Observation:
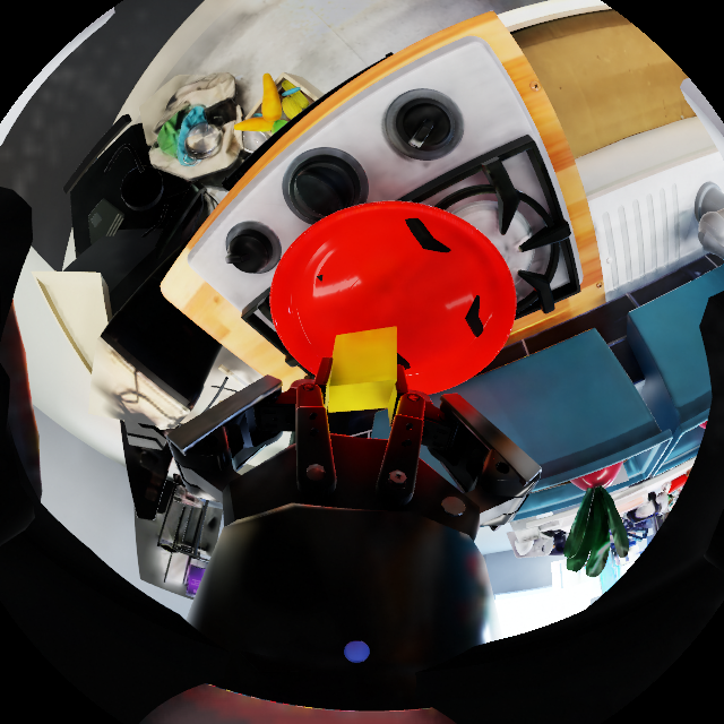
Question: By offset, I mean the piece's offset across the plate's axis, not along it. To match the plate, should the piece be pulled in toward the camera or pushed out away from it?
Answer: Pushed out
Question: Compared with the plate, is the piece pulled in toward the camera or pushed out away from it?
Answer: Pulled in
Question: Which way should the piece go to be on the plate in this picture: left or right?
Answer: right
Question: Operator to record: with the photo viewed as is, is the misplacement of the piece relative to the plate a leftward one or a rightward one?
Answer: Leftward
